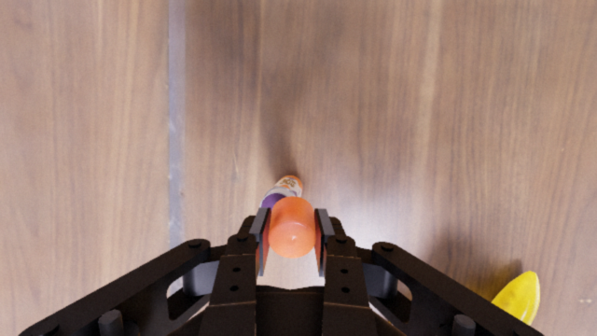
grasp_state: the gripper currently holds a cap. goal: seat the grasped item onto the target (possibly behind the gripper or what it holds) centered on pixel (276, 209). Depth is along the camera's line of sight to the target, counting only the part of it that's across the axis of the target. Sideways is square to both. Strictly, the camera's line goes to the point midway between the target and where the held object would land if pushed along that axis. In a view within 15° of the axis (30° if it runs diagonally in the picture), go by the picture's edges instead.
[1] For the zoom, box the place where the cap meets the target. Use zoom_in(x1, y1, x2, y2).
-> zoom_in(250, 160, 370, 280)
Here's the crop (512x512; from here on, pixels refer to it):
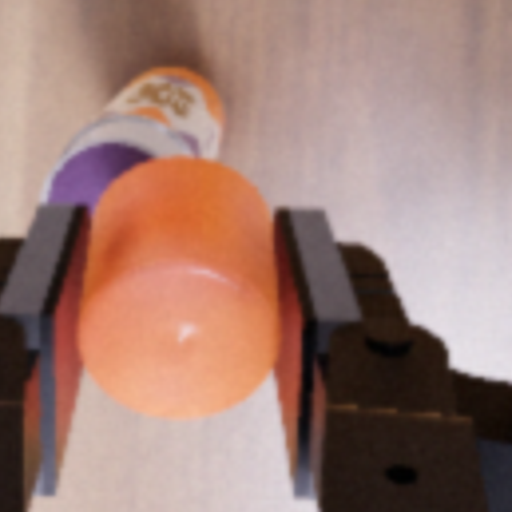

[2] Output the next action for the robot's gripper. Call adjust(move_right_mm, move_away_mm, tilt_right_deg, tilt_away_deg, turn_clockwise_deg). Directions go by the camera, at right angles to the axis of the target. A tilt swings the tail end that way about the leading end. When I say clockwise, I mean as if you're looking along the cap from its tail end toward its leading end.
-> adjust(-11.4, 6.9, -12, -16, 0)
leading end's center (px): (182, 234)
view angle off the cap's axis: 34.4 degrees
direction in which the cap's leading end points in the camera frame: [0.00, -0.41, 0.91]
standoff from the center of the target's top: 18.1 mm
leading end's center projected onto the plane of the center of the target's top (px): (192, 205)
